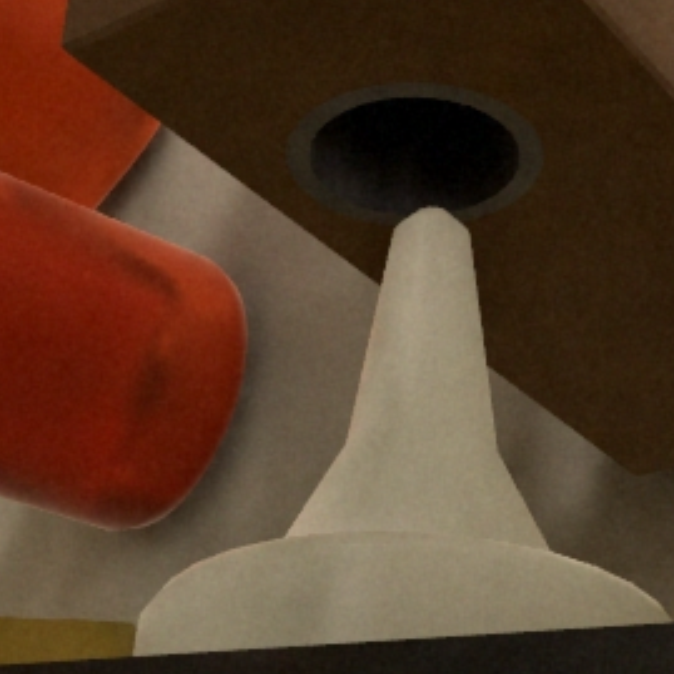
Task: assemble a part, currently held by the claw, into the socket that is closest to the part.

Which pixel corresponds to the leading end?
(432, 216)
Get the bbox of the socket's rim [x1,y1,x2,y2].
[309, 97, 519, 215]
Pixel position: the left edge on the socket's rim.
(308, 158)
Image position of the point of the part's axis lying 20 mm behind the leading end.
(423, 428)
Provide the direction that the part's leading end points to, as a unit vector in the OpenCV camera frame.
[0.05, -0.83, 0.55]
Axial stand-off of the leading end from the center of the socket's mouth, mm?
8.3 mm
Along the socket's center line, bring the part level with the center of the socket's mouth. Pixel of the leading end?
(432, 136)
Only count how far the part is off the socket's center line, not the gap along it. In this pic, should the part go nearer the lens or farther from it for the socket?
Farther
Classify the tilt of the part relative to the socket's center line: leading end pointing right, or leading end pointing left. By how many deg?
2 degrees right
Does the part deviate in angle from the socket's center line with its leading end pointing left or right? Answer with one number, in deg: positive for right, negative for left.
2
